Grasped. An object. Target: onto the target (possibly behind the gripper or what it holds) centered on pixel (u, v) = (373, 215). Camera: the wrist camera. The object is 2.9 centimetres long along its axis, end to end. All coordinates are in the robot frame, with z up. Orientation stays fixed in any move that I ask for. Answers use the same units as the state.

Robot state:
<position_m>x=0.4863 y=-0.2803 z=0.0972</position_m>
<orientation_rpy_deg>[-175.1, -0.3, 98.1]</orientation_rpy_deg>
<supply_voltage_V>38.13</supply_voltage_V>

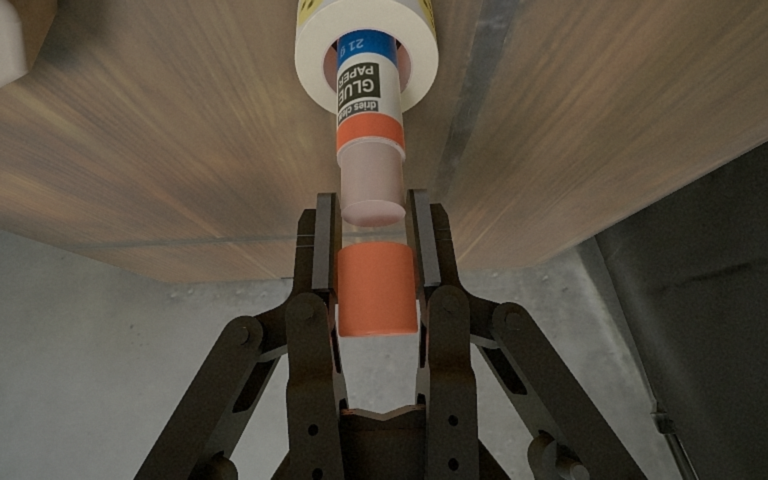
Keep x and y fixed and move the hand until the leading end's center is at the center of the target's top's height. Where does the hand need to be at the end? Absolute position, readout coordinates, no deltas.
x=0.4863 y=-0.2803 z=0.0835
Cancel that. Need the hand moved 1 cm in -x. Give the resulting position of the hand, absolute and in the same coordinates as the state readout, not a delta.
x=0.4763 y=-0.2803 z=0.0972
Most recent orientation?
[-175.1, -0.3, 98.1]
